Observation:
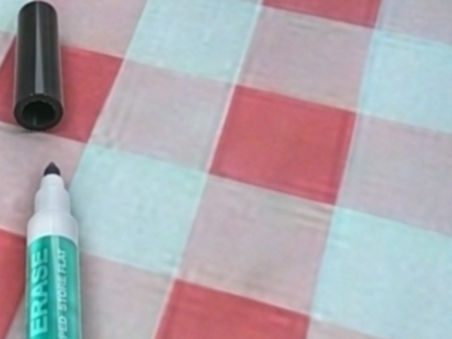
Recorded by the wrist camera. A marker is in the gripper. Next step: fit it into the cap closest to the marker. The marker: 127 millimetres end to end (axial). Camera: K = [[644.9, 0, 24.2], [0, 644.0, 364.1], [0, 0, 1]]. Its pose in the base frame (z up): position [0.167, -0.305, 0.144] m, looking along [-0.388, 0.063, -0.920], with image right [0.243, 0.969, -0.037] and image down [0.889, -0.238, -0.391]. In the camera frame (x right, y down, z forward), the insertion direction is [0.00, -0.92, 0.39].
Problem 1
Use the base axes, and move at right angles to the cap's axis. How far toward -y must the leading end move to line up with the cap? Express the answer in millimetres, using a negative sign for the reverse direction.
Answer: 4

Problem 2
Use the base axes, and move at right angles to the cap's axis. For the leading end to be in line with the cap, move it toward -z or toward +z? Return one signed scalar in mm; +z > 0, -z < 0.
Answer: 2

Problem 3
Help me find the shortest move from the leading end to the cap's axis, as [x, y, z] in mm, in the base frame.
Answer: [-1.0, -4.0, 2.2]

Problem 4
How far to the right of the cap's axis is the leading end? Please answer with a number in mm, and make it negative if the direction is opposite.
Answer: 4

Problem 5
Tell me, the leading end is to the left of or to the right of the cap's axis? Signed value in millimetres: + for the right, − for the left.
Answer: 4

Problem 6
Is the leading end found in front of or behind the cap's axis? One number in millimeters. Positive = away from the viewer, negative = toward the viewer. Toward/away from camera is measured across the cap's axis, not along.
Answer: 2

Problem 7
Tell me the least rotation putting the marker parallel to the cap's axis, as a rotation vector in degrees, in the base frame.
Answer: [2, 7, 1]

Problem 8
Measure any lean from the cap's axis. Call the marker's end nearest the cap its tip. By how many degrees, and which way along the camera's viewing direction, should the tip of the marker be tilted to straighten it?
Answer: 7.3° toward the camera

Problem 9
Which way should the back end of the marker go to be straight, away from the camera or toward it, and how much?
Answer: Away from the camera, 7.3 degrees.

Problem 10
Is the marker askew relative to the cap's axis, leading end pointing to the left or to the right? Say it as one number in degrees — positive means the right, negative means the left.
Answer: 0.5

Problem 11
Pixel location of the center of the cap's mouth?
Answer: x=38, y=113

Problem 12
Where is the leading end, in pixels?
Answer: x=51, y=163

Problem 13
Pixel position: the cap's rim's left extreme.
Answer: x=21, y=114

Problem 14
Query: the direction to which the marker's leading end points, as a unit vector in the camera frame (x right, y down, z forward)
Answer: [0.02, -0.86, 0.50]

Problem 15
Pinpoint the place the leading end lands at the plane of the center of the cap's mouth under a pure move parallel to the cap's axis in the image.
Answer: x=51, y=118
